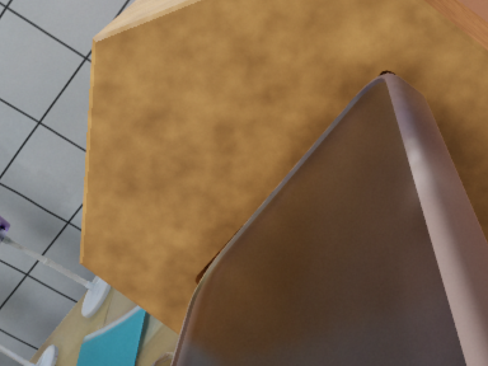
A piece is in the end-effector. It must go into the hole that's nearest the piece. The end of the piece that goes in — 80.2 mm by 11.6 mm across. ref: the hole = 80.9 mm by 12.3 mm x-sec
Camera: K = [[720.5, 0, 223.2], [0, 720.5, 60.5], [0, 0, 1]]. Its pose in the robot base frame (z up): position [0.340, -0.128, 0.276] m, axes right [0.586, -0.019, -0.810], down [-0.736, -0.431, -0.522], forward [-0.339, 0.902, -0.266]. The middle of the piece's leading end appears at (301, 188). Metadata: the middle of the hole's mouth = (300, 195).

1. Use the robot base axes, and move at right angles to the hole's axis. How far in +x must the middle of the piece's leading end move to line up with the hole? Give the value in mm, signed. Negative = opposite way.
-3.2
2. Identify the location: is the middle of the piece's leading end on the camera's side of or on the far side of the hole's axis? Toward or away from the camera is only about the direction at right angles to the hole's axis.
Camera's side
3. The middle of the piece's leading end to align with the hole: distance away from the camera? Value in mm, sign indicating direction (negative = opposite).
3.8
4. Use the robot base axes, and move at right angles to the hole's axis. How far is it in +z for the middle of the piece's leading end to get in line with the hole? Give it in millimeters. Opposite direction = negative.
-2.1
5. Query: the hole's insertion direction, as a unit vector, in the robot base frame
[-0.01, 0.98, -0.21]
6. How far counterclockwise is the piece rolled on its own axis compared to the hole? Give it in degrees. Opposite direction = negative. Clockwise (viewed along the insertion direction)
1
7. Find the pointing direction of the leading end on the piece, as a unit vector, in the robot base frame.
[-0.04, 0.98, -0.22]
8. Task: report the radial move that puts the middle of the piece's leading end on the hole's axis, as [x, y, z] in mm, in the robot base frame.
[-3.2, -0.5, -2.1]
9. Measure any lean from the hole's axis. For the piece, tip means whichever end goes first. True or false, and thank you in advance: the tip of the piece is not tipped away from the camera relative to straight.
False
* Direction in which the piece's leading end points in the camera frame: [0.13, -0.27, 0.95]
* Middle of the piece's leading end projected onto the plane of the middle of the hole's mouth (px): (302, 182)
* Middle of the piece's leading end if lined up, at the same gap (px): (300, 201)
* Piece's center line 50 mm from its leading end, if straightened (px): (289, 314)
